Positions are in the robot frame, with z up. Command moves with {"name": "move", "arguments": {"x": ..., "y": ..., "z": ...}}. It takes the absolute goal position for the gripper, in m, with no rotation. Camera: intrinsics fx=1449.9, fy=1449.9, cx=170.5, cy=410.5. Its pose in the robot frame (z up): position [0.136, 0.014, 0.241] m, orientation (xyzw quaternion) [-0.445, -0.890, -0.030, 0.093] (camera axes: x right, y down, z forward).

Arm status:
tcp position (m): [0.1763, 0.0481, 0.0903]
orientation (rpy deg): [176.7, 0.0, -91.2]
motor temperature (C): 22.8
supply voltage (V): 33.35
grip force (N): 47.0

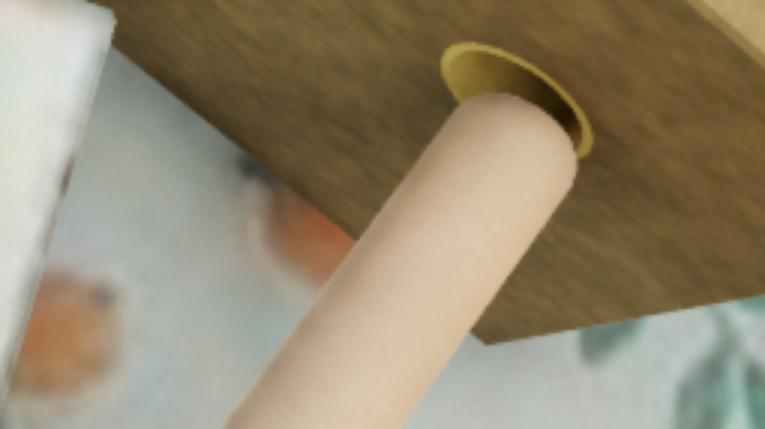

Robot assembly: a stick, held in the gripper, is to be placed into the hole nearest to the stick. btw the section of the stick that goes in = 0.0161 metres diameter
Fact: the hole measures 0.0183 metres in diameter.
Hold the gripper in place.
{"name": "move", "arguments": {"x": 0.1763, "y": 0.0481, "z": 0.0903}}
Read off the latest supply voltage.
33.35 V
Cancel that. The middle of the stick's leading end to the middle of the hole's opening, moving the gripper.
{"name": "move", "arguments": {"x": 0.1745, "y": 0.0458, "z": 0.0874}}
